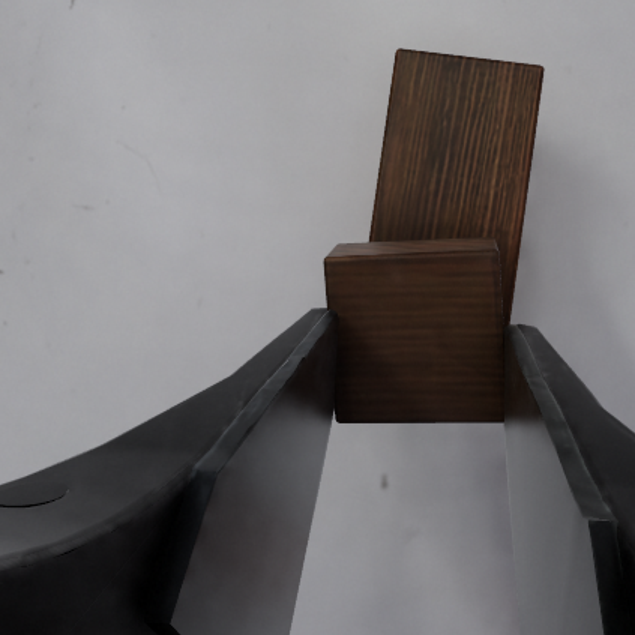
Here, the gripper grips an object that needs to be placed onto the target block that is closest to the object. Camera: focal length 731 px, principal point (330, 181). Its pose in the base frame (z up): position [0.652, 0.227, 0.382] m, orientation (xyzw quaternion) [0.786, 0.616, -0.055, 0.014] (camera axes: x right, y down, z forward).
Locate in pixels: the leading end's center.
(418, 317)

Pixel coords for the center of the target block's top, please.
(449, 204)

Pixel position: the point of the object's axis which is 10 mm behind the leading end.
(416, 332)

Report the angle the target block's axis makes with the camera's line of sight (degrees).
3°

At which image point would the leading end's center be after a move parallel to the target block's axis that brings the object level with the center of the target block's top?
(418, 312)

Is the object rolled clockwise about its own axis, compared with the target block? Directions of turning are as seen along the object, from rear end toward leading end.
No

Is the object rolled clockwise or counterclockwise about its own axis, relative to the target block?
Counterclockwise

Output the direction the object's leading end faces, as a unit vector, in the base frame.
[-0.11, 0.09, -0.99]

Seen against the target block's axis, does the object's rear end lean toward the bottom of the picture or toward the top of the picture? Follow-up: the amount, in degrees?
Down, 8°

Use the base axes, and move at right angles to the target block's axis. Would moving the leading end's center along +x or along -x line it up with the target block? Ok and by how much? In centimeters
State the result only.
-x, 1.9 cm

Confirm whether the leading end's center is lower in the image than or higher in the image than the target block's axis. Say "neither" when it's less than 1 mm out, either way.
Lower

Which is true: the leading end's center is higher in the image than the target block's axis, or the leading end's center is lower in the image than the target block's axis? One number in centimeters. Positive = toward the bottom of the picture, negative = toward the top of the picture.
2.2

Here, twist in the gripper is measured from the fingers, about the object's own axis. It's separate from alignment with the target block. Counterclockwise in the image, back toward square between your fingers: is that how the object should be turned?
No

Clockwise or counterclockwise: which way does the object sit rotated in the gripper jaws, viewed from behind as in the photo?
Counterclockwise

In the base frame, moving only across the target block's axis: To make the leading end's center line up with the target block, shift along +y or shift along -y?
+y

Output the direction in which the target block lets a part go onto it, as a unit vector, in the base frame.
[0.00, 0.00, -1.00]
